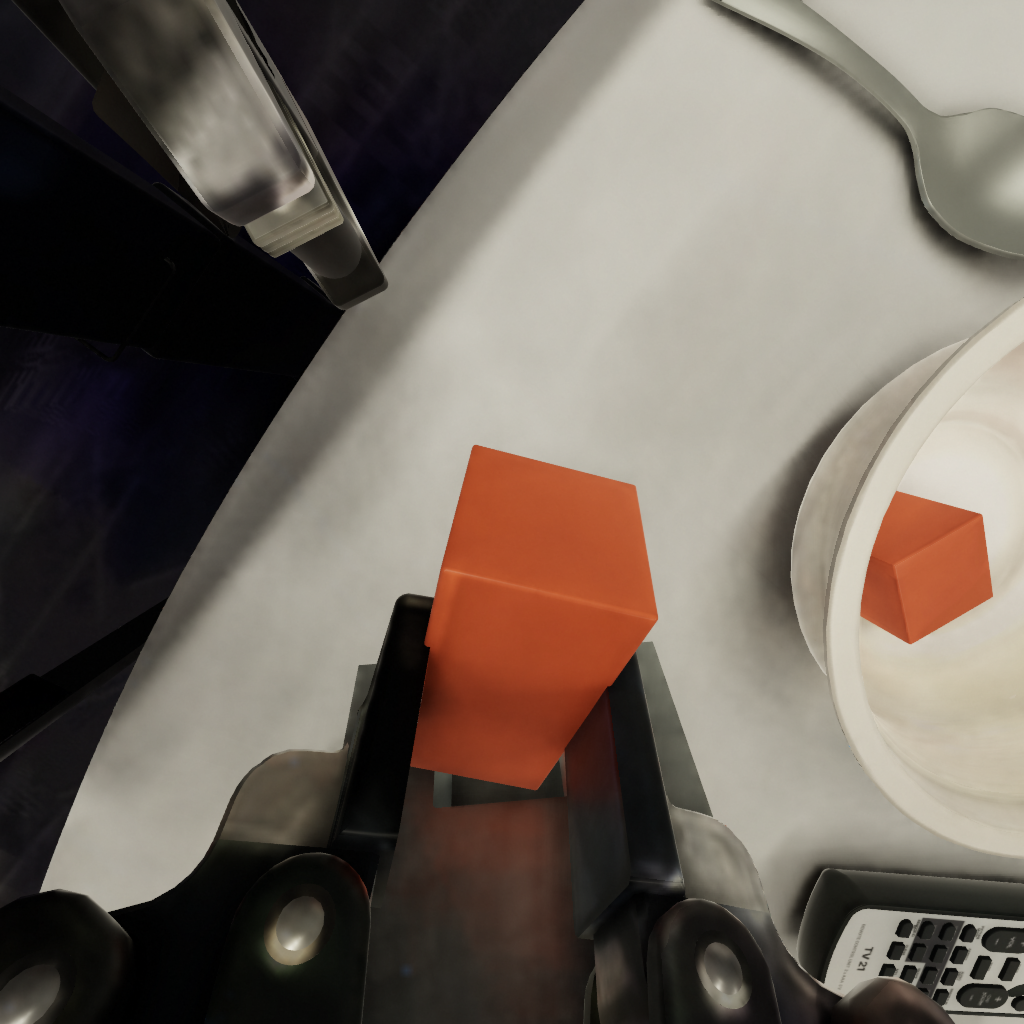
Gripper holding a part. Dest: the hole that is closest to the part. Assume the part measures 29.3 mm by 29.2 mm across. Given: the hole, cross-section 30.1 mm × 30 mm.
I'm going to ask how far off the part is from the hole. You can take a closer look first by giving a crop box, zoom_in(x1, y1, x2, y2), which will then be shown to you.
zoom_in(170, 400, 710, 940)
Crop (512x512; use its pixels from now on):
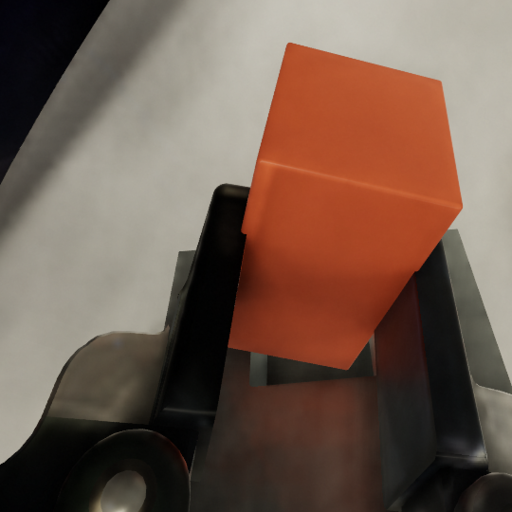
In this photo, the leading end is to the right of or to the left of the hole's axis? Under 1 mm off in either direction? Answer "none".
left
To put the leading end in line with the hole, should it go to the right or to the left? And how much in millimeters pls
4.7 mm right
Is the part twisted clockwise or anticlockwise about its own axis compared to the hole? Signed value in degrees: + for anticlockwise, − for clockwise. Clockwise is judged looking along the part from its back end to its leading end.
-9
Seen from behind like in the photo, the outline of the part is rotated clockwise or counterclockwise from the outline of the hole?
clockwise
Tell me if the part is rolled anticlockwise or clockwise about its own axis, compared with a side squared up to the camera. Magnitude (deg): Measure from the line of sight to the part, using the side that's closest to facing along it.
13 deg anticlockwise
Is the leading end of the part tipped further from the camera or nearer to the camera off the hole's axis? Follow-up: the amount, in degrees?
5 deg further
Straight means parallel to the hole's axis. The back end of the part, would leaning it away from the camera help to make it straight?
Yes
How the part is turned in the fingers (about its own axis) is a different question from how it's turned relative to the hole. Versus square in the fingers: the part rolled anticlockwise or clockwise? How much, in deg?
3 deg clockwise
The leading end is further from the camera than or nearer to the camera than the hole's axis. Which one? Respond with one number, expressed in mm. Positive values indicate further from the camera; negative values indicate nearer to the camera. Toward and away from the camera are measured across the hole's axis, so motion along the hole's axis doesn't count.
2.1
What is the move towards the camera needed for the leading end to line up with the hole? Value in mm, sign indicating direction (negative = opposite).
2.1
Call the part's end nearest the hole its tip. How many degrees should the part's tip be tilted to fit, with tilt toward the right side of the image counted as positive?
15°
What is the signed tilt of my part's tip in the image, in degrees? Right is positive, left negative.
-15°
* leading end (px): (291, 294)
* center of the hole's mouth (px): (314, 314)
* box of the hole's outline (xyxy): [249, 256, 386, 387]
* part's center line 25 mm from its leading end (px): (316, 235)
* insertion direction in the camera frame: [0.04, 0.78, 0.63]
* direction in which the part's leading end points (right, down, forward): [-0.24, 0.73, 0.64]
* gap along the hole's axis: 7.0 mm
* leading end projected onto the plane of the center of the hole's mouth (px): (294, 309)
